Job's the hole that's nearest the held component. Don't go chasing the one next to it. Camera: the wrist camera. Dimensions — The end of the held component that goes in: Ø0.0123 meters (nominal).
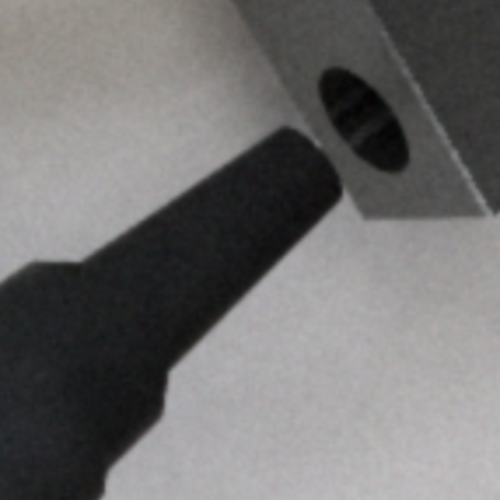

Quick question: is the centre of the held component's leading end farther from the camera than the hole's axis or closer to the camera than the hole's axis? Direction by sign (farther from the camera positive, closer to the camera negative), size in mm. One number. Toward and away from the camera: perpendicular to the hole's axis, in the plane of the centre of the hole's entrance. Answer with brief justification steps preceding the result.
Leading end at (308, 165), hole at (363, 120)
Gap along the axis ≈ 9.1 mm
Pushed straight in, it lands at (370, 117)
Its miss has a component of 7.5 px closer to the camera
Scale that way ≈ 4.23 px/mm
Offset = 7.5 / 4.23 = 1.8 mm
Answer: -1.8
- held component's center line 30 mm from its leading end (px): (90, 341)
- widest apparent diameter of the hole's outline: 127 px
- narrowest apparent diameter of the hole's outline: 57 px
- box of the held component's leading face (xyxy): [274, 125, 343, 205]
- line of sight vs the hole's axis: 63°
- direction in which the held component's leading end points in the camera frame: [0.71, -0.56, 0.42]
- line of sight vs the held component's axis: 66°
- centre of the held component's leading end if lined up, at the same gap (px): (301, 168)
